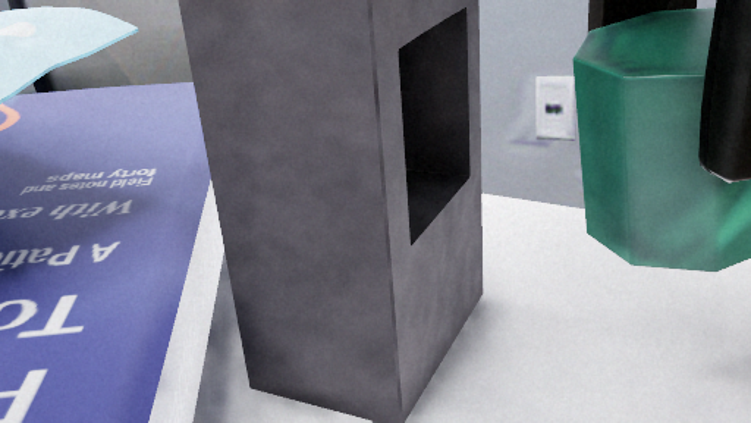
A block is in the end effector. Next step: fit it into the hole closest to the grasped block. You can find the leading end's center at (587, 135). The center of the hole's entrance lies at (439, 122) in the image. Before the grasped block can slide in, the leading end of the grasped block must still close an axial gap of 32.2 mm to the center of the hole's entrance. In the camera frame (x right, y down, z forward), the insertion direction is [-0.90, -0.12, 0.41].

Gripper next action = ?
Tilt the block's rear end 5 degrees down in the image and 3 degrees away from the camera, pivoting on its leading end. Turn it 6 degrees clockwise, as seen from its rear end. Shift the block 3 mm toward the camera. Then guide it straight in.
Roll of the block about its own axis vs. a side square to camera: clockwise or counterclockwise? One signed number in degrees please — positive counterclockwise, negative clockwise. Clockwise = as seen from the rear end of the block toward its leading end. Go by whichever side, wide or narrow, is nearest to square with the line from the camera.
26
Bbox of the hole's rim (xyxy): [397, 5, 470, 248]
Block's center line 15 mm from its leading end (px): (662, 135)
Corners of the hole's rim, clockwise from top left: (397, 48), (466, 5), (470, 176), (410, 248)
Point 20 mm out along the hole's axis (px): (526, 129)
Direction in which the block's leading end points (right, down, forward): [-0.88, -0.05, 0.47]
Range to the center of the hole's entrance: 17.1 cm
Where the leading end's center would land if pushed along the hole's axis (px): (444, 123)
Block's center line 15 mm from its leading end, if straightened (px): (662, 141)
